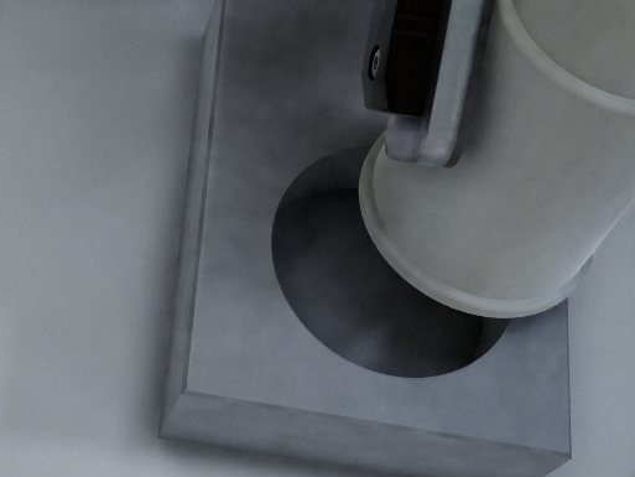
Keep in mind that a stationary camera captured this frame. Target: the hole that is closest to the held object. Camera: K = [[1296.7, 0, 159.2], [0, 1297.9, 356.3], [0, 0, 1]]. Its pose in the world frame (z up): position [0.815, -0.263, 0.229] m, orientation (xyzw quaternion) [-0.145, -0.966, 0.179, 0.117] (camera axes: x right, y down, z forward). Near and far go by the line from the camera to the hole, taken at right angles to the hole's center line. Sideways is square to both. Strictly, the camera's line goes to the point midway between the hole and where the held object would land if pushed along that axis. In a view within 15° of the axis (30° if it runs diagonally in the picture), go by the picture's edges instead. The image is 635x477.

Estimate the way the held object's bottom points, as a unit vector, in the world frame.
[0.05, 0.11, -0.99]

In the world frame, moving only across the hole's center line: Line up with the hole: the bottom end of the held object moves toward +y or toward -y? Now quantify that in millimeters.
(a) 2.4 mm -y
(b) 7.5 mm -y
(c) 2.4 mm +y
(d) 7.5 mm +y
c

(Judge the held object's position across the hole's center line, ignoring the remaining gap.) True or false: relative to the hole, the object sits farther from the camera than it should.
True

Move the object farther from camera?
No

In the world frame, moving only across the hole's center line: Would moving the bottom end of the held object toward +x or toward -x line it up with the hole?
+x

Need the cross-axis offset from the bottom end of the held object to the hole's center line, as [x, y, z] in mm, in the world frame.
[15.3, 2.4, 0.0]

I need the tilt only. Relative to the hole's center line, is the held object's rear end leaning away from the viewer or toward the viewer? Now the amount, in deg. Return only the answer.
Away, 6°

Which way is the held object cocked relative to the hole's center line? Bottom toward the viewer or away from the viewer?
Toward
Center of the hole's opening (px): (396, 257)
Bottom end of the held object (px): (474, 214)
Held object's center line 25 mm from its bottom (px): (533, 128)
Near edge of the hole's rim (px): (325, 346)
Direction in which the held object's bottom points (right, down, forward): [-0.19, 0.49, 0.85]
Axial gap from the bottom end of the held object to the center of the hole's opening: 5.9 mm
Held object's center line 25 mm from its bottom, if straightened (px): (533, 142)
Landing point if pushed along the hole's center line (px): (462, 228)
